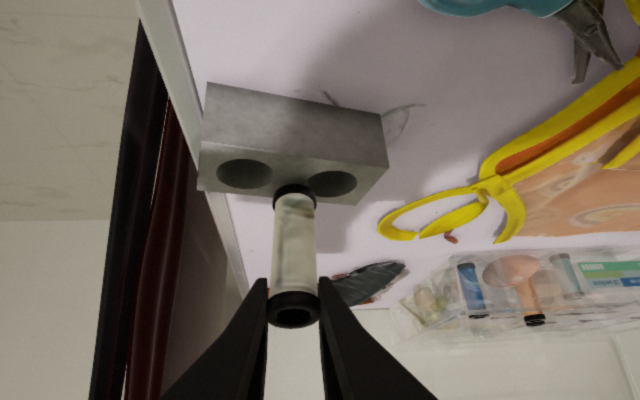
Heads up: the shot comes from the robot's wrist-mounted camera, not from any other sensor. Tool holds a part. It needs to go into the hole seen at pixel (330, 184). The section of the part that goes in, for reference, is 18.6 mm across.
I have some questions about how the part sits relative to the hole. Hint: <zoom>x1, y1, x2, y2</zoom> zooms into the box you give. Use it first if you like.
<zoom>190, 150, 430, 390</zoom>
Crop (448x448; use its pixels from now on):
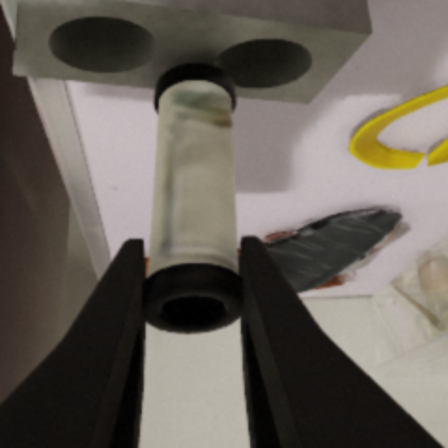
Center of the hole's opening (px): (263, 65)
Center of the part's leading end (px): (195, 90)
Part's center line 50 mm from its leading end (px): (200, 292)
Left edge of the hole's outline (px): (213, 68)
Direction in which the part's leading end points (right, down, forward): [-0.07, -0.73, 0.68]
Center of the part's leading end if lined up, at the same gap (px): (264, 80)
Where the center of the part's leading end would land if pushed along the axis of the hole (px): (194, 75)

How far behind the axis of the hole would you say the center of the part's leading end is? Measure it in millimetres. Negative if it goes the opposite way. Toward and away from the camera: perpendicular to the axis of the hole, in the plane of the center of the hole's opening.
3

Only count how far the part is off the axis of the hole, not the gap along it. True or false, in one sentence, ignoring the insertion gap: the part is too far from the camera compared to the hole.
True, it is too far from the camera.

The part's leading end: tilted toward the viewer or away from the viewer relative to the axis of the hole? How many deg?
Away, 15 degrees
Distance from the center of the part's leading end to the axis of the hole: 16 mm
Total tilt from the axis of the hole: 15 degrees
